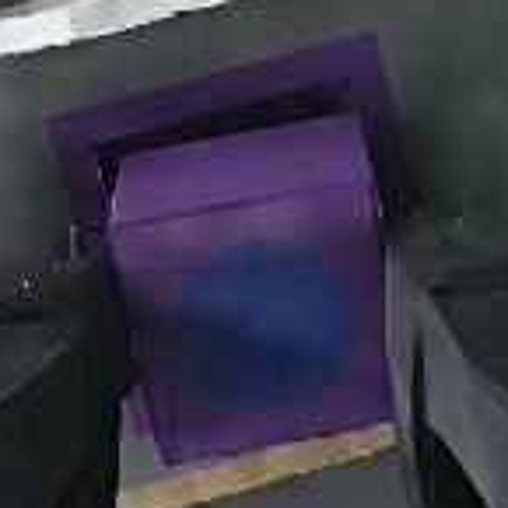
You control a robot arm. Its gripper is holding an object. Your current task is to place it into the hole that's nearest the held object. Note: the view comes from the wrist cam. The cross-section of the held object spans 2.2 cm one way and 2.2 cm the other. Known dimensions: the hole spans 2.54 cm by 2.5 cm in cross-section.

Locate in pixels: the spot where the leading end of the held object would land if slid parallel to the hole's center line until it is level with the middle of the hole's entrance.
[255, 236]
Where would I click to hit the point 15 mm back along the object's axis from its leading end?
[263, 298]
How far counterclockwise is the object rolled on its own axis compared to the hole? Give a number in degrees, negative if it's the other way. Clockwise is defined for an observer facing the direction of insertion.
-2
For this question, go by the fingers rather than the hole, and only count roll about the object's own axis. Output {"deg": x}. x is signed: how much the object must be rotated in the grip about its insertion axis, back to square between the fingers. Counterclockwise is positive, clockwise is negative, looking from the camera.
{"deg": -8}
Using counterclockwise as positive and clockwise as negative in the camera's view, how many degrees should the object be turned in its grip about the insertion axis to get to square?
-8°
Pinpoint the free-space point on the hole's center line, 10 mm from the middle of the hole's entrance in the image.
[264, 255]
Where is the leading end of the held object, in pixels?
[261, 244]
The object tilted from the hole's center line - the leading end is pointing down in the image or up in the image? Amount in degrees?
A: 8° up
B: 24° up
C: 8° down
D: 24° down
A
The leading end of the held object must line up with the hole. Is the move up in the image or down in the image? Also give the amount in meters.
0.0001 m down
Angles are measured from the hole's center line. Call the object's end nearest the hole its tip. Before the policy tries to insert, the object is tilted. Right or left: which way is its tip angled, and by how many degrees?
Right, 5 degrees
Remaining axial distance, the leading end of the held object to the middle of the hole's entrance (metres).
Can't tell exactly from nearly end-on: about 0.0000 to 0.0120 m. A side view would help.
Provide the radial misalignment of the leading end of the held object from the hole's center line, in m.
0.0002
